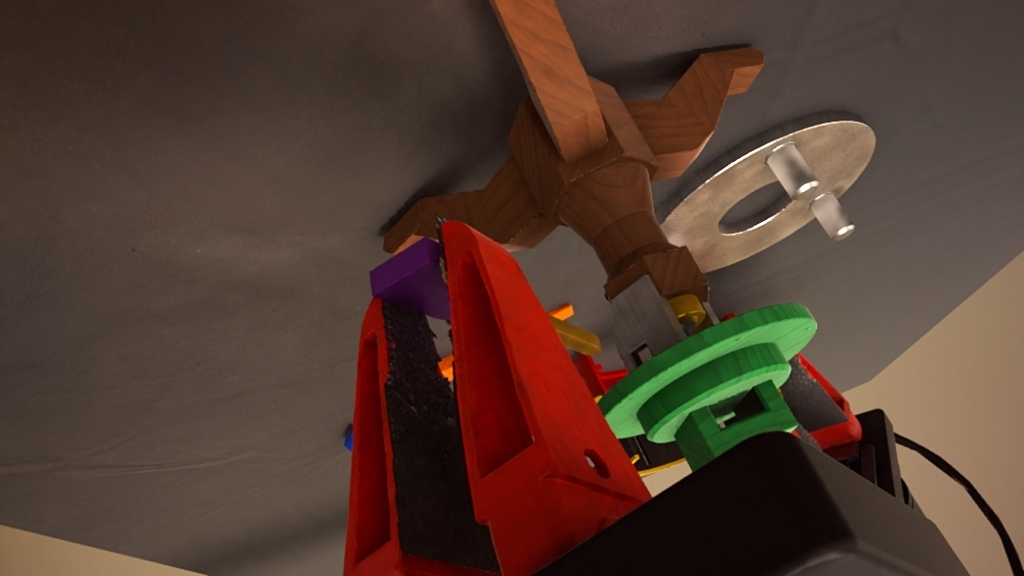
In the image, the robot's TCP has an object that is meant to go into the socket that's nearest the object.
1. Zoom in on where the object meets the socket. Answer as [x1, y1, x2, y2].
[510, 280, 660, 430]
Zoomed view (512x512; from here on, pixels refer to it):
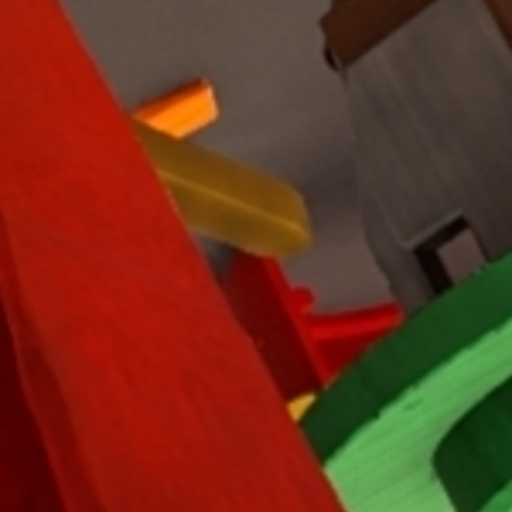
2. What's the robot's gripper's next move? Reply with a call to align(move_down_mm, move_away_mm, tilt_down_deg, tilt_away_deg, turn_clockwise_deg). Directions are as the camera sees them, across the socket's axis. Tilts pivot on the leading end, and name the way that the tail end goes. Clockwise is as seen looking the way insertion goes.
align(2.4, 0.5, 11, 3, -7)
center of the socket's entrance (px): (449, 261)
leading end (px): (294, 227)
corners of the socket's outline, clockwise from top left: (408, 248), (459, 213), (490, 274), (438, 308)
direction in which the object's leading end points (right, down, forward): [0.60, 0.27, 0.75]
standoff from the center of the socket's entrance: 24 mm
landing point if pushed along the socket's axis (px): (454, 232)
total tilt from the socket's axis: 11°
